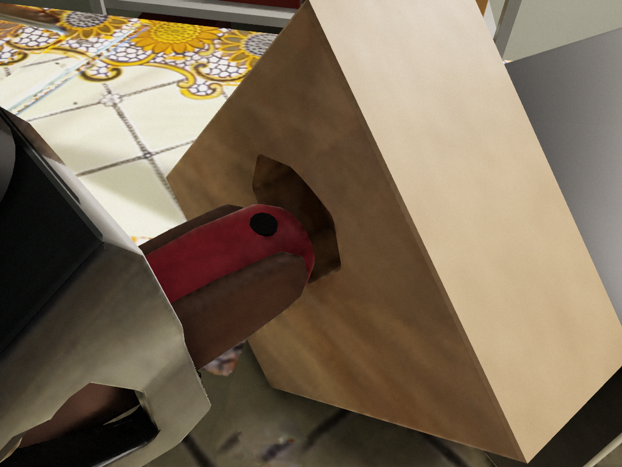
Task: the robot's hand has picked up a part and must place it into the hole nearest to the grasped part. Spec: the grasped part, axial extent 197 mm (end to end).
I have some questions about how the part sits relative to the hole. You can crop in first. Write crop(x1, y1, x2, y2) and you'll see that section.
crop(130, 60, 420, 350)
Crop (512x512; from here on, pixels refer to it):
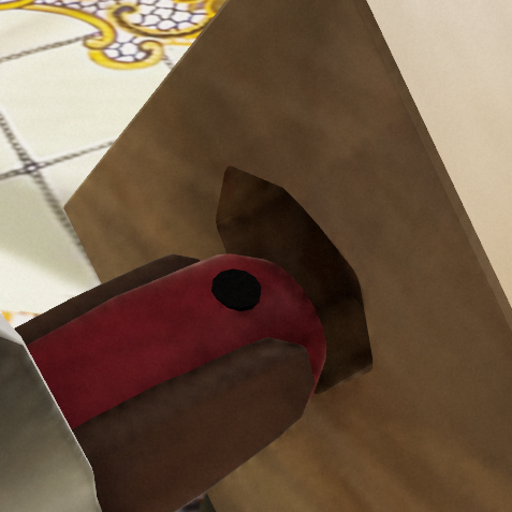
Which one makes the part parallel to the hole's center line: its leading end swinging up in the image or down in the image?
Down
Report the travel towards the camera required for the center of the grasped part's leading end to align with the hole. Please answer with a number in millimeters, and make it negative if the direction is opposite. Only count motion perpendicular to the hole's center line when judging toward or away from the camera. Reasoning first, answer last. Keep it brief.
Leading end at (288, 315), hole at (287, 284)
Gap along the axis ≈ 1.2 mm
Pushed straight in, it lands at (295, 311)
Its miss has a component of 6.0 px farther from the camera
Scale that way ≈ 3.13 px/mm
Offset = 6.0 / 3.13 = 1.9 mm
=> 1.9
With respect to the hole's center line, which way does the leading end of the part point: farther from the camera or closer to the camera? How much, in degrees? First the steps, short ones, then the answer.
If it were straight, the part would be seen about 65° from end-on
It's seen about 61° from end-on
Its tail end leans 65 - 61 = 4° closer to the camera, so its leading end points farther from the camera
=> 4° farther
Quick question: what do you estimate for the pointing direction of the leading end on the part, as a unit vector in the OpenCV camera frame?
[0.74, -0.43, 0.51]
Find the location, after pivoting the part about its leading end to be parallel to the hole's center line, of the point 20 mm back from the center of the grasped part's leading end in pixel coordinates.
(165, 379)
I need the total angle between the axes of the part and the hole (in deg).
4
